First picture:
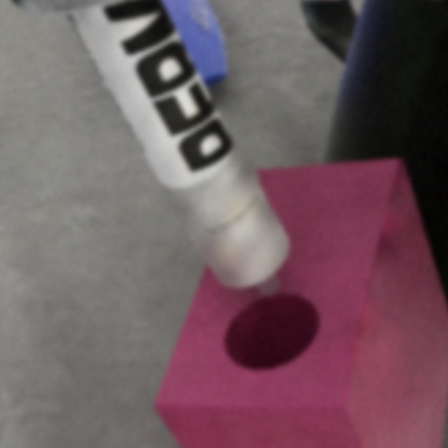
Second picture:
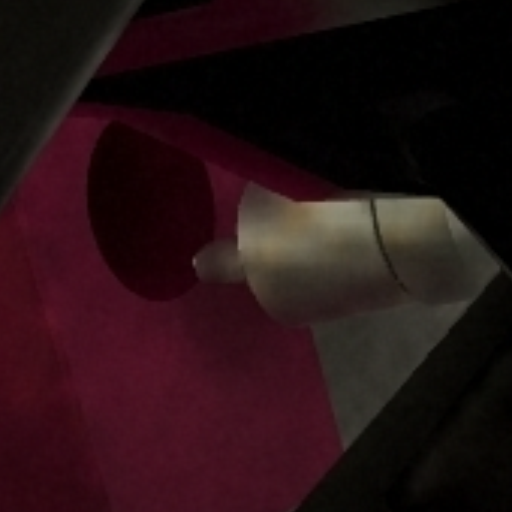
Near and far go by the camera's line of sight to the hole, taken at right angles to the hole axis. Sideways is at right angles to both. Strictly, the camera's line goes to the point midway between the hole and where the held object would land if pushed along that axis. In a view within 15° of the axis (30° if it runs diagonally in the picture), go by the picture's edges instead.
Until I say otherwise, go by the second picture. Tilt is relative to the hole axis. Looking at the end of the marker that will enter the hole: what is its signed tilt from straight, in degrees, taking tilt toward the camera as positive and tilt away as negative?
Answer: 4°
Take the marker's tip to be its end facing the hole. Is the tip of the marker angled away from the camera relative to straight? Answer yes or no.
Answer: no
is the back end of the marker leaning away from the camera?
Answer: yes
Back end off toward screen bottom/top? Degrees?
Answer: Toward screen top, 4°
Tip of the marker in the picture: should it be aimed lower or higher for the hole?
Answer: higher
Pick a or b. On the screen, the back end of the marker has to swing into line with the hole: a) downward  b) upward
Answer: a
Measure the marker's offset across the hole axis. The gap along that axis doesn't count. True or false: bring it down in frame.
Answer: False
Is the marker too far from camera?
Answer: Yes
